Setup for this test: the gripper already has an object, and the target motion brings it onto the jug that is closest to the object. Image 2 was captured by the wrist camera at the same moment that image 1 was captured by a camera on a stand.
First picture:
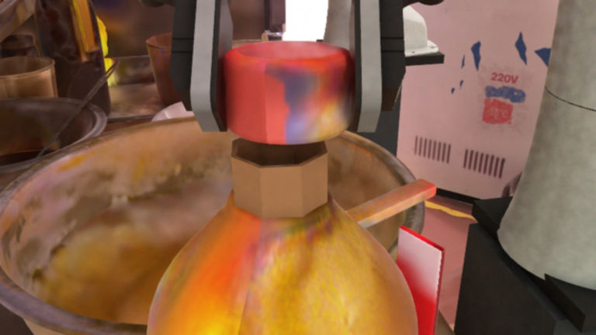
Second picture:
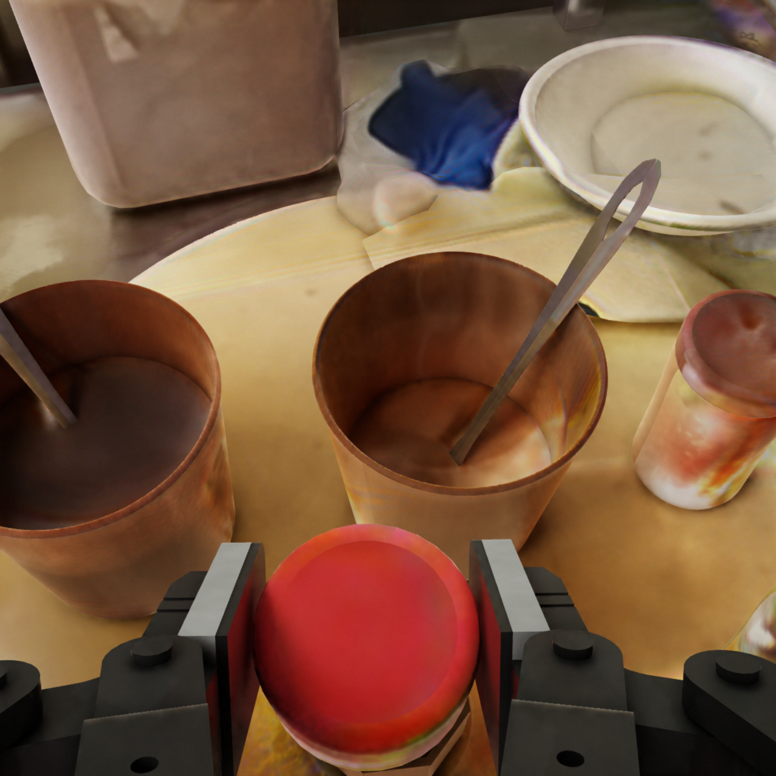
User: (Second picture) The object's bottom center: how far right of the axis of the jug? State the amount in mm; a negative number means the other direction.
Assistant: -3.3
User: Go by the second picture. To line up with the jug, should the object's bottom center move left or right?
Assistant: right
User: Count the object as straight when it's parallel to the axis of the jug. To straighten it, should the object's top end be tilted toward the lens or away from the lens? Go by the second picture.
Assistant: Away from the lens, 4 degrees.
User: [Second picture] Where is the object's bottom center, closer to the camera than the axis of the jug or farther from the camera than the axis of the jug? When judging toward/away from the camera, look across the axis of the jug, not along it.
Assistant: farther
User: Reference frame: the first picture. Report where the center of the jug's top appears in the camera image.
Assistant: (278,146)
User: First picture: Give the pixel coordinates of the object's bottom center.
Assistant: (289,125)
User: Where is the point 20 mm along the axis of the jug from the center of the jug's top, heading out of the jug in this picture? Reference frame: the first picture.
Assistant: (276,82)
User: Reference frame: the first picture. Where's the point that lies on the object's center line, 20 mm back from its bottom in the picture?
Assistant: (287,56)
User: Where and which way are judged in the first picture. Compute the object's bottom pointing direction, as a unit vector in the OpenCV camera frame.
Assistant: [0.01, 0.93, 0.38]
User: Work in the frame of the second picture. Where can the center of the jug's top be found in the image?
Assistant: (388,686)
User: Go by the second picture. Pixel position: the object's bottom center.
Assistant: (368,660)
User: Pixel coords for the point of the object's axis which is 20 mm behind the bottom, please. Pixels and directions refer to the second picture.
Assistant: (367,630)
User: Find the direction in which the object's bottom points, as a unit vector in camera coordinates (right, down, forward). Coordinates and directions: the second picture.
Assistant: [-0.01, 0.50, 0.87]
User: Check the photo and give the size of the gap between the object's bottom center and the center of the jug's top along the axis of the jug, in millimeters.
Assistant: 7.7 mm
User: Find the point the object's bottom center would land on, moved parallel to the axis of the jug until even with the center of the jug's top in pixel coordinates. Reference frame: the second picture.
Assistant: (369,673)
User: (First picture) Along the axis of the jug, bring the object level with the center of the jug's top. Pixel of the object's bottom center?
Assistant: (289,149)
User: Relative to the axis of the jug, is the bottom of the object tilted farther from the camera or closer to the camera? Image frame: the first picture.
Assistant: closer
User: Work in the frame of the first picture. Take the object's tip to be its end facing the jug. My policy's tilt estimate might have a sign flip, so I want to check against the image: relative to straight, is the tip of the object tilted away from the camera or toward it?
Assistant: The tip is tilted toward the camera.
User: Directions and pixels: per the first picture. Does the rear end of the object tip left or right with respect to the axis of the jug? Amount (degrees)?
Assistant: 0 deg
